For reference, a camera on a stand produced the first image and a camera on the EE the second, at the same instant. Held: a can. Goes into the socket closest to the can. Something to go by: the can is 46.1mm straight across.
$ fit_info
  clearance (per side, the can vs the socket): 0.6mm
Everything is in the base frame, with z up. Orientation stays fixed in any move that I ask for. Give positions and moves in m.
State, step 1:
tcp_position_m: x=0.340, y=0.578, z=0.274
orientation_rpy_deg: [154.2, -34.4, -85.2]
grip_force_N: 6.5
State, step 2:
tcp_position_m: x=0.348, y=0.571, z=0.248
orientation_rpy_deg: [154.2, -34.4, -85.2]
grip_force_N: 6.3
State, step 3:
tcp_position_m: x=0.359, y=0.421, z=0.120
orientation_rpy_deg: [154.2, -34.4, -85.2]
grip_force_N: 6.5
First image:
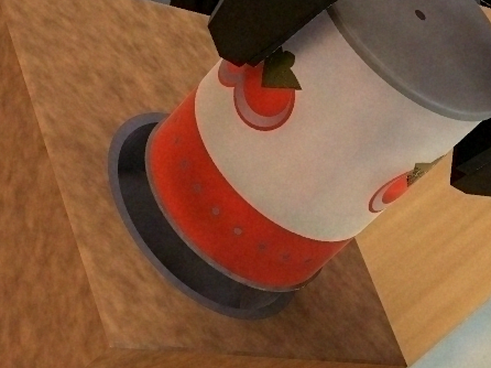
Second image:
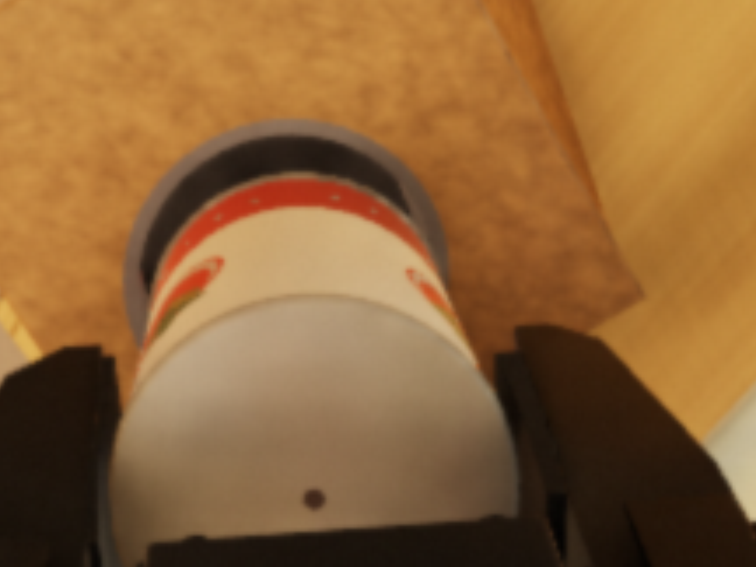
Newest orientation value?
[154.2, -34.4, -85.2]
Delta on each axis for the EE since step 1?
x=0.019, y=-0.157, z=-0.154
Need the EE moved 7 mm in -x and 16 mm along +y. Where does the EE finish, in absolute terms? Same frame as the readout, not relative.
x=0.352, y=0.437, z=0.120
